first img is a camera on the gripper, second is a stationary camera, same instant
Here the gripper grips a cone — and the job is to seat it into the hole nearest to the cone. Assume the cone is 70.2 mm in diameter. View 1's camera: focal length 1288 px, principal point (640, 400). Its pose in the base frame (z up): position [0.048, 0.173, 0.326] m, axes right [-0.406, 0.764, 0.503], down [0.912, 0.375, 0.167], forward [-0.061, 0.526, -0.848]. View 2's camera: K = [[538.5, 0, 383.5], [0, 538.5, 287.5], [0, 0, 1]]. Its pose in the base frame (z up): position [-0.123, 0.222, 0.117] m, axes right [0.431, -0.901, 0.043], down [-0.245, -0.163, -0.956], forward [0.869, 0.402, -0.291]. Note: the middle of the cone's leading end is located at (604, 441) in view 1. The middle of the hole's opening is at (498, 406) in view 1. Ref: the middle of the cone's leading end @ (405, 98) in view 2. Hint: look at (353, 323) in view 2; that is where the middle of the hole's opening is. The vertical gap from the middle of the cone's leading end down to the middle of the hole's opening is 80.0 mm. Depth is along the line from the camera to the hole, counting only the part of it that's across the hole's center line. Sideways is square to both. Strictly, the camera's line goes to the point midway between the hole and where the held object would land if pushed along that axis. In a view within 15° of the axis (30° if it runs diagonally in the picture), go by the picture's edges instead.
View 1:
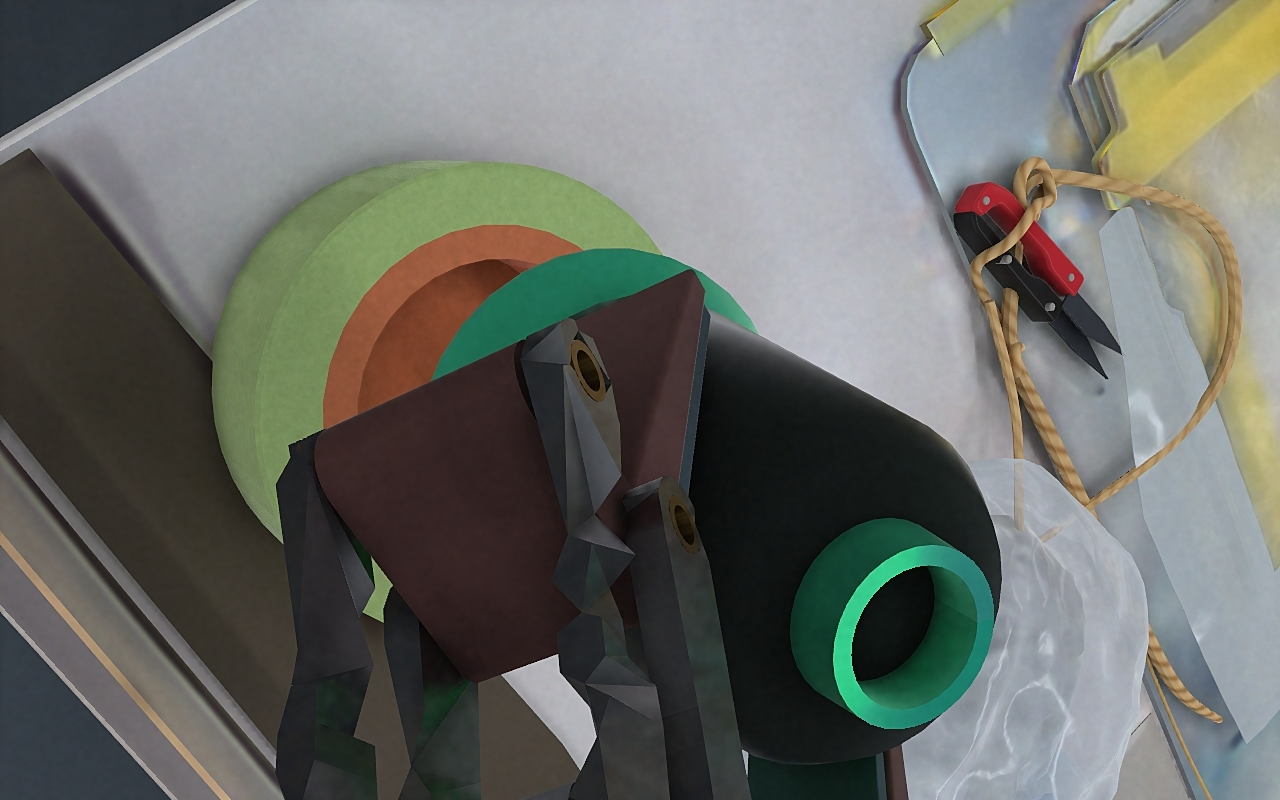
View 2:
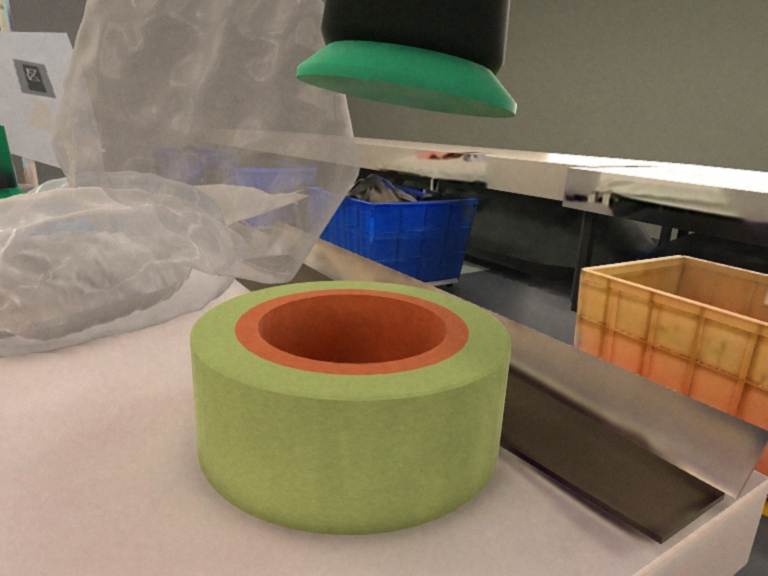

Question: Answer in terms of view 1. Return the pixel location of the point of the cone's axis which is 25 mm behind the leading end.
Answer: (660, 477)
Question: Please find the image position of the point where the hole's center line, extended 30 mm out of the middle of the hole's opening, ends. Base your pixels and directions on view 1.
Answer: (553, 429)
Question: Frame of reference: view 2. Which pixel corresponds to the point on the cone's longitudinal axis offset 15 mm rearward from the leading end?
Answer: (414, 47)
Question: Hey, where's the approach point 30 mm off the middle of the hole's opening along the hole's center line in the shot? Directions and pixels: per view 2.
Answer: (355, 244)
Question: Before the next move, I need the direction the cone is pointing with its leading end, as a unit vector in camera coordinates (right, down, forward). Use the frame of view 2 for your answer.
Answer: [-0.16, 0.95, 0.25]
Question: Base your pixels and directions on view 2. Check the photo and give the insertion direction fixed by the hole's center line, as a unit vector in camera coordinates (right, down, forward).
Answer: [-0.04, 0.96, 0.29]
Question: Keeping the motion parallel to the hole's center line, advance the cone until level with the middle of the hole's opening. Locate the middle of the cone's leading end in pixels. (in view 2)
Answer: (393, 333)
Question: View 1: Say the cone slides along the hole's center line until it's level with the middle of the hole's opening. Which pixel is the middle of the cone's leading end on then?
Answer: (440, 375)
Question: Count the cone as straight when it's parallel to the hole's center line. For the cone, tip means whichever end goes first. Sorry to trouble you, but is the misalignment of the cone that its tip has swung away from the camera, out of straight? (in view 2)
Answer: No
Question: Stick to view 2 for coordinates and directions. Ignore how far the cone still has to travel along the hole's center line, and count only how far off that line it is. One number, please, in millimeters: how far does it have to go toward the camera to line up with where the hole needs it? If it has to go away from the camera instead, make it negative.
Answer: -8 mm
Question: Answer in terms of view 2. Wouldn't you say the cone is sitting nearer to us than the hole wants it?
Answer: Yes
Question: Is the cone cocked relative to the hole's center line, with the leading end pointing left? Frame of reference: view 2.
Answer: Yes
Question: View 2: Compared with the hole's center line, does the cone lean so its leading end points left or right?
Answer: Left
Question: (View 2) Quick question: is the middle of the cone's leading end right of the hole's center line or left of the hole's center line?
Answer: Right
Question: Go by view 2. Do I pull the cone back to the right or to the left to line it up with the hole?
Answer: left
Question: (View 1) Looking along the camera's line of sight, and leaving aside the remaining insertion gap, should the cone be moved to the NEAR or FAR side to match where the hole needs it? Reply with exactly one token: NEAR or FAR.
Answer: FAR
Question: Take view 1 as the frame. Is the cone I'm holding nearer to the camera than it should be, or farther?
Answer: It's nearer than it should be.
